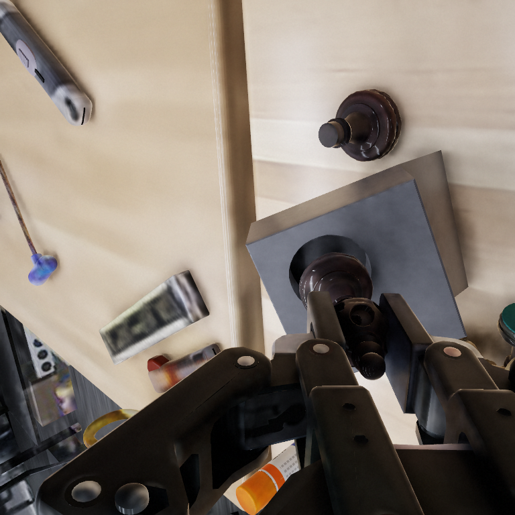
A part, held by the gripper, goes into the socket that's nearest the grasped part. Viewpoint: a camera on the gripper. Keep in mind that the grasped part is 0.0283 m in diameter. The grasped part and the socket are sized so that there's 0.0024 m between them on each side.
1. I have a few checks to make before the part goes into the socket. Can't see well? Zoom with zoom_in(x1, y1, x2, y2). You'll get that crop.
zoom_in(120, 160, 400, 440)
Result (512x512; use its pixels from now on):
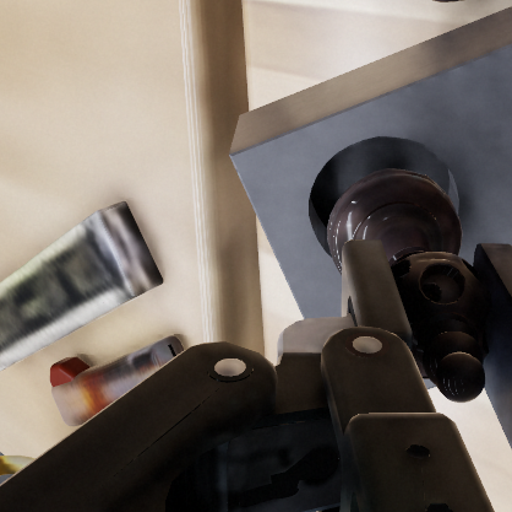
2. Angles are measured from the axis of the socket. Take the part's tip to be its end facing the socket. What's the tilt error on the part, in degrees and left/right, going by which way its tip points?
5.9° left
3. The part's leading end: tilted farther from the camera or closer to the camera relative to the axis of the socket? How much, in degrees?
2.2° farther
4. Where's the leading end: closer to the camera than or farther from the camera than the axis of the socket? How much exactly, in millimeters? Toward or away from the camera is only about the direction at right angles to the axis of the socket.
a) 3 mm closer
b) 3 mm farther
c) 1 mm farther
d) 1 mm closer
b
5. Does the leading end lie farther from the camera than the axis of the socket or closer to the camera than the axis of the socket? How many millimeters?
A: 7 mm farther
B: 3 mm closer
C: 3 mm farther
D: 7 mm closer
C
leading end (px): [391, 229]
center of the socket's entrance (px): [383, 207]
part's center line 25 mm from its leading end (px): [413, 272]
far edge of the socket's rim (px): [397, 275]
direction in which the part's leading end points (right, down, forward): [-0.03, -0.28, 0.96]
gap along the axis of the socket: 5 mm
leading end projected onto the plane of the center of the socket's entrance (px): [389, 221]
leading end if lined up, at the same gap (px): [385, 215]
